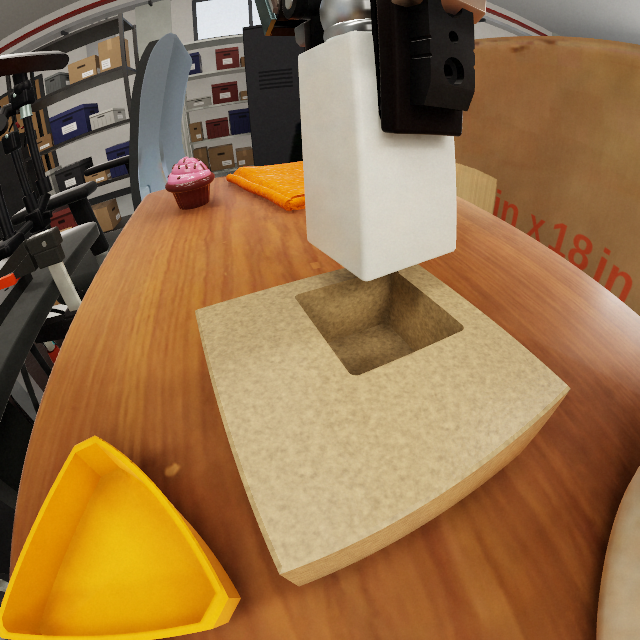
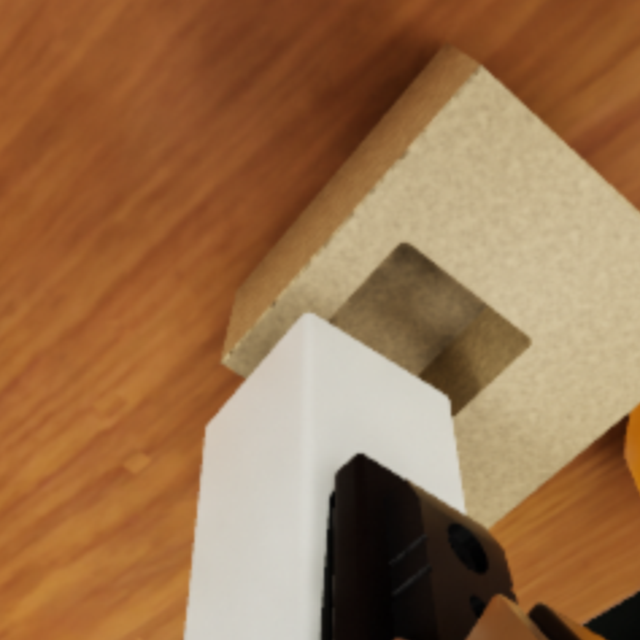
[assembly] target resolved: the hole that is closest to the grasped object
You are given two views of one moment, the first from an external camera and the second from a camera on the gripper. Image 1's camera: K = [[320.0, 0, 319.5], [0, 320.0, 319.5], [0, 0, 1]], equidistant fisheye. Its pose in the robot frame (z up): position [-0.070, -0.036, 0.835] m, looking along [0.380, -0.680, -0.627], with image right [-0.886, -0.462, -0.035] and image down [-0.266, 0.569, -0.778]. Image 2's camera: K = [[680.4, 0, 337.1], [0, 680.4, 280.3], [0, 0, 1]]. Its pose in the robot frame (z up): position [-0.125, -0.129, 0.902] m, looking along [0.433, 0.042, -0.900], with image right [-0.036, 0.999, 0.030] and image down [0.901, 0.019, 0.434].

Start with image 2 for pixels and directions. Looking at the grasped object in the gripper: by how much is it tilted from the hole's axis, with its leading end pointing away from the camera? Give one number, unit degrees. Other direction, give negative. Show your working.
If it were straight, the grasped object would be seen about 37° from end-on
It's seen about 41° from end-on
Its rear end leans 41 - 37 = 4° further from the camera, so its leading end points nearer to the camera
Final answer: -4
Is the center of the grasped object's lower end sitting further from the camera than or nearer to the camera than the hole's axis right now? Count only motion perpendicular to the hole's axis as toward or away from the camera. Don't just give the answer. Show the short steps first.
Image 2: leading end at x=326, y=411, hole at x=410, y=353
Image 1: leading end at x=379, y=245, hole at x=377, y=311
Let g be the gap along the axis, d the offset away from image 2's camera, and s the offset to the right in image 2
s ≈ -18.4 mm
In image 2 it looks 7.4 mm out along the axis: 0.54 g + 0.84 d + 0.1 s = 7.4
In image 1 it looks 20.9 mm out along the axis: 0.8 g + 0.07 d - 0.6 s = 20.9
Solving: g = 12.0 mm, d = 3.3 mm
Final answer: further
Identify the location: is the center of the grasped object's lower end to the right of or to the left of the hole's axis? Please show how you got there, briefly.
Leading end at x=326, y=411, hole at x=410, y=353
Gap along the axis ≈ 12.1 mm
Pushed straight in, it lands at x=325, y=377
Its miss has a component of 86.7 px to the left
Scale that way ≈ 4.7 px/mm
Offset = 86.7 / 4.7 = 18.4 mm
Final answer: left
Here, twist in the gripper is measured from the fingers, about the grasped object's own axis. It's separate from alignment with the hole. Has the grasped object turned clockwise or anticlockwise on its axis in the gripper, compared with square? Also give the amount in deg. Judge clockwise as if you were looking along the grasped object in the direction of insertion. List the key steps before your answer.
Across its leading end, its midline runs from x=252, y=369 to x=394, y=450
Square in the fingers, that would run from x=253, y=368 to x=394, y=451
So it's rolled about 1° anticlockwise
Final answer: anticlockwise, 1 deg
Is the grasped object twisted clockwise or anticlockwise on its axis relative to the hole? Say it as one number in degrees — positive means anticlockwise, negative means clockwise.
2
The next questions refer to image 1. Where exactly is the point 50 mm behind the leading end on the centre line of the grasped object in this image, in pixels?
x=371, y=82
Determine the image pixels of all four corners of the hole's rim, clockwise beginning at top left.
x=293, y=295, x=392, y=268, x=466, y=328, x=352, y=377
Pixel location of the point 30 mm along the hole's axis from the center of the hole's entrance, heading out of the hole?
x=384, y=211
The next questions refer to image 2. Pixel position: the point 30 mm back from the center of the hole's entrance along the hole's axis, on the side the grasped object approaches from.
x=432, y=446
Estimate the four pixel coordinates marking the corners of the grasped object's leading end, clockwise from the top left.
x=306, y=306, x=452, y=396, x=343, y=499, x=203, y=426
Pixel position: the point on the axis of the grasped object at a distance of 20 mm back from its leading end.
x=328, y=488
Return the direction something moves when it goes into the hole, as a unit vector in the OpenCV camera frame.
[-0.03, -0.43, 0.90]
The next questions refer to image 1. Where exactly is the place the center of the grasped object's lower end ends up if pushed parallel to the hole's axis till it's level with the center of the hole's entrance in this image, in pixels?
x=377, y=277
